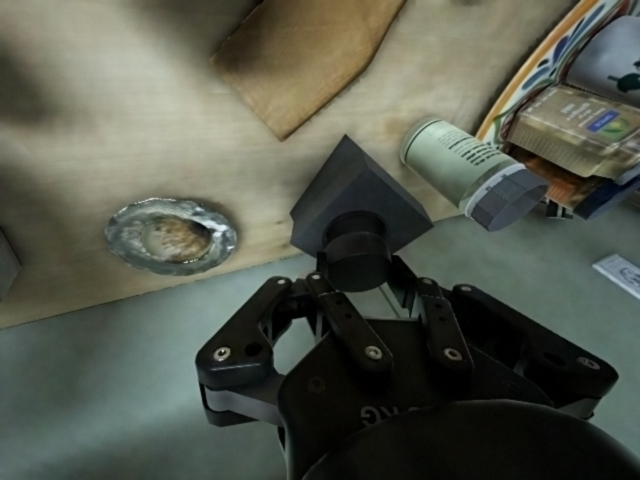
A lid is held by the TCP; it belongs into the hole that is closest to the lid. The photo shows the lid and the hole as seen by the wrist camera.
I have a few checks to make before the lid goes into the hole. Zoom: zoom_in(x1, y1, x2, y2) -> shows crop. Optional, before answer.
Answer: zoom_in(290, 190, 400, 300)
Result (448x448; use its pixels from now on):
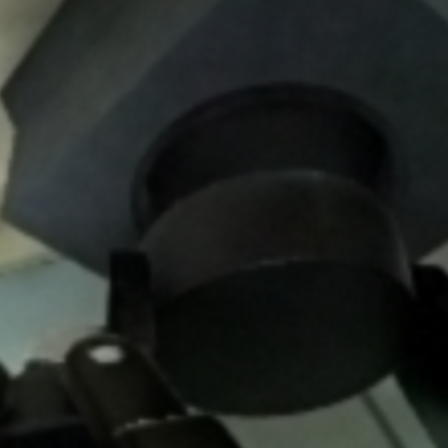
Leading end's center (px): (264, 261)
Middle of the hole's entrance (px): (267, 198)
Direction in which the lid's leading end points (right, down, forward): [-0.03, -0.73, 0.68]
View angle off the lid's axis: 51°
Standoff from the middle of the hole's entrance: 18.3 mm
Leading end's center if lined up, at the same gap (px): (277, 262)
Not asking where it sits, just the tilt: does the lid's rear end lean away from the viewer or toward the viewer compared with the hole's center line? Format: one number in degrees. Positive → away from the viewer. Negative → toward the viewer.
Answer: 5
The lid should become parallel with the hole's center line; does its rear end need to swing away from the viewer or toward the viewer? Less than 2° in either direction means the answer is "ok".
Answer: Toward
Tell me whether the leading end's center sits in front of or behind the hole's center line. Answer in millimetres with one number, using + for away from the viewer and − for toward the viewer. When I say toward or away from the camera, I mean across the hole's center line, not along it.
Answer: -0.8
